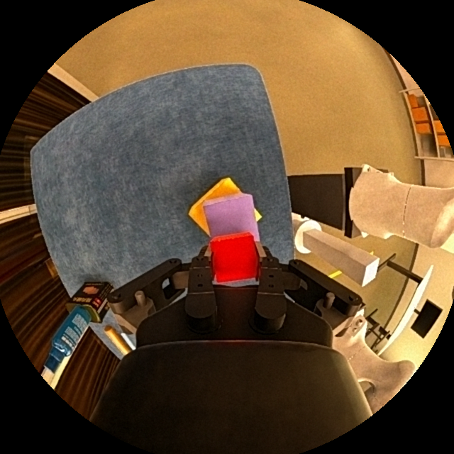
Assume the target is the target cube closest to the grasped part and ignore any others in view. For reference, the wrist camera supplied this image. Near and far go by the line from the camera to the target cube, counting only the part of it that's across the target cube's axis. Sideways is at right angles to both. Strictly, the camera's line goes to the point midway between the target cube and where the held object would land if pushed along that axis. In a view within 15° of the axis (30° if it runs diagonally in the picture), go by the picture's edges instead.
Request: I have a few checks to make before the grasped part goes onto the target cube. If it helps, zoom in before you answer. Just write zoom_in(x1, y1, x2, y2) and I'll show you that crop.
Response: zoom_in(150, 130, 330, 310)
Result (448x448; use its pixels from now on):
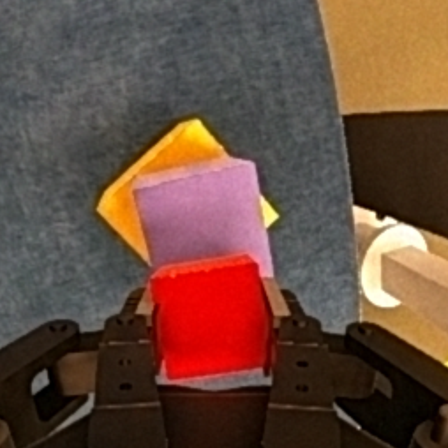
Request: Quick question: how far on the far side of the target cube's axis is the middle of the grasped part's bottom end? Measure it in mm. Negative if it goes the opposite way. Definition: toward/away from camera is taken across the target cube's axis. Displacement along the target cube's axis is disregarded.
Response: 21.9
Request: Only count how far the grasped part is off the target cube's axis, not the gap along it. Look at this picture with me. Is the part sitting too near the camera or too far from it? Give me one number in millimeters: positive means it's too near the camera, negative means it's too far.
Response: -21.9 mm
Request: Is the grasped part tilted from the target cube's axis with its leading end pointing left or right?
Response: Right
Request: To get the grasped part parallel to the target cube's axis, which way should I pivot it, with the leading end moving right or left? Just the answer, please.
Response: Left
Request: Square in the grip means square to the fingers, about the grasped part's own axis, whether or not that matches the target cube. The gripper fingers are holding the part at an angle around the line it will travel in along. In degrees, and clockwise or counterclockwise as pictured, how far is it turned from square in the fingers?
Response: 9 degrees, counterclockwise
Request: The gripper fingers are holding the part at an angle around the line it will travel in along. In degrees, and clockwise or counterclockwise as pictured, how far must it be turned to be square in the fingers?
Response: 9 degrees, clockwise
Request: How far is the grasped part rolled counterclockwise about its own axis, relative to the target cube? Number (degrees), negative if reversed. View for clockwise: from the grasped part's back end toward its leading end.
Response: -4
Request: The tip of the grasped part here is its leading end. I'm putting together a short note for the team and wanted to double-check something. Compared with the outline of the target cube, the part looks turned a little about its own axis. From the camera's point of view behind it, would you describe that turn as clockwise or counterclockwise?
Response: Clockwise
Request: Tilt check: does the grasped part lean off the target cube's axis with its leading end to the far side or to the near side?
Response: Far side
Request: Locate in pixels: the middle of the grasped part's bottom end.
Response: (211, 302)
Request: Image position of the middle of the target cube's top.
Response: (207, 235)
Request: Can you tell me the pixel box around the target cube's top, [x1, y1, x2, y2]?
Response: [131, 161, 274, 306]
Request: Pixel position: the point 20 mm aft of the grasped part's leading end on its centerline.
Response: (211, 314)
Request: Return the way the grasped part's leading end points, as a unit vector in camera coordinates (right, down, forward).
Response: [0.05, -0.05, 1.00]
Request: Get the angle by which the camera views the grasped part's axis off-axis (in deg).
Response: 12
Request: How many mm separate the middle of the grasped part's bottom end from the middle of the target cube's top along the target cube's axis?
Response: 9.9 mm
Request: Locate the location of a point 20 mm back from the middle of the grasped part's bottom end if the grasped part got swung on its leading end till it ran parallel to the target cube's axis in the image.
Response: (222, 324)
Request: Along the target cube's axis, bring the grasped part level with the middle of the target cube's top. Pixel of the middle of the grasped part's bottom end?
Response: (207, 293)
